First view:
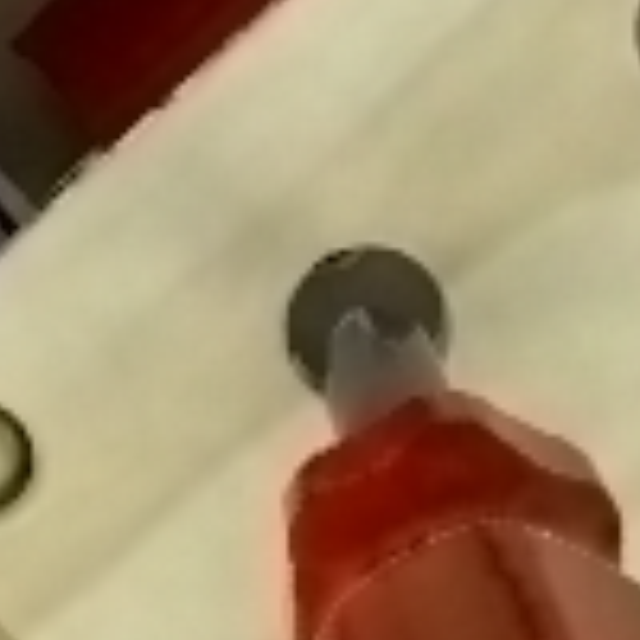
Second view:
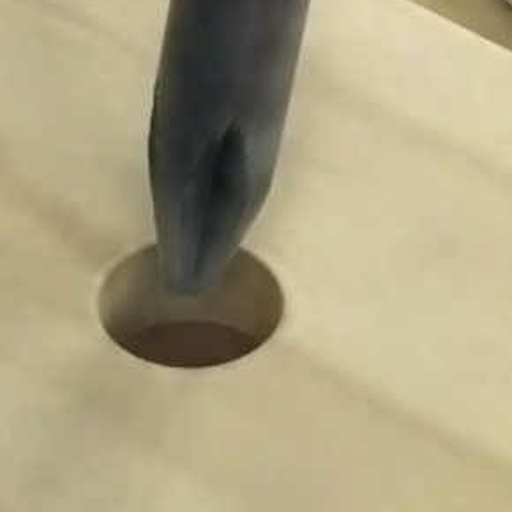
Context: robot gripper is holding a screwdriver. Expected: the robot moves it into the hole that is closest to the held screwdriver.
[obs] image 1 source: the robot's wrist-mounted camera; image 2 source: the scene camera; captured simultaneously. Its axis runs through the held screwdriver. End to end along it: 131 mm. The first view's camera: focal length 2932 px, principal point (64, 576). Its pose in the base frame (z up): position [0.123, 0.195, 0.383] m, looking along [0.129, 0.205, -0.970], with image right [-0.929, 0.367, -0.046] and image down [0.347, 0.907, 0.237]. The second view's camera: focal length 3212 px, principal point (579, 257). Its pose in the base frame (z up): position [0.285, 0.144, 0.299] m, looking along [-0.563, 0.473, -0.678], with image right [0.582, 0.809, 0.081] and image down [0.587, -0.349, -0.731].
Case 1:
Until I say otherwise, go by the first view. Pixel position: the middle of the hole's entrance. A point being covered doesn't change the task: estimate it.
(368, 328)
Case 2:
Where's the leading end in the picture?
(364, 327)
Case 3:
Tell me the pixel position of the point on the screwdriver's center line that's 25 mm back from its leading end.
(396, 422)
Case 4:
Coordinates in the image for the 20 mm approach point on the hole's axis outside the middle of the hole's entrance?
(381, 365)
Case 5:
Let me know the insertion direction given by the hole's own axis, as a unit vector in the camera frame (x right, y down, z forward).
[0.05, -0.24, 0.97]
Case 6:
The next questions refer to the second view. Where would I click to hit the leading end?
(186, 284)
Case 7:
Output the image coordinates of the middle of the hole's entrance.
(190, 300)
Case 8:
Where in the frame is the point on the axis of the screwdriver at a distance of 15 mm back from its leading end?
(214, 133)
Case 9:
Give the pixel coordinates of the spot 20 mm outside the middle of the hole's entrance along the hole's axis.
(190, 110)
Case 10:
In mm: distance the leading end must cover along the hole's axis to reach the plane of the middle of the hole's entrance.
2.4 mm
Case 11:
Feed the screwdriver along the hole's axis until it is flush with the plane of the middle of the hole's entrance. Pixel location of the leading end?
(186, 305)
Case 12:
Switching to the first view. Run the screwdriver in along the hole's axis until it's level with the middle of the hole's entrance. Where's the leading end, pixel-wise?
(362, 323)
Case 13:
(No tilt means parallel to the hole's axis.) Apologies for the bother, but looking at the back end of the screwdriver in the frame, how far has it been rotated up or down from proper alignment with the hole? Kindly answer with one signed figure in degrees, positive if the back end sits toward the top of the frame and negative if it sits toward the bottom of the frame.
-9.0°
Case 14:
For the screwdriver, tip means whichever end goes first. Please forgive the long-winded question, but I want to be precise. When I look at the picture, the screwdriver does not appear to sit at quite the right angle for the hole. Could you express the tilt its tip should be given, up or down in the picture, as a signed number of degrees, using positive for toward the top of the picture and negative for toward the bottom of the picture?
-9.0°
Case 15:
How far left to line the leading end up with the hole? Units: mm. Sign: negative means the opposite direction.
-0.5
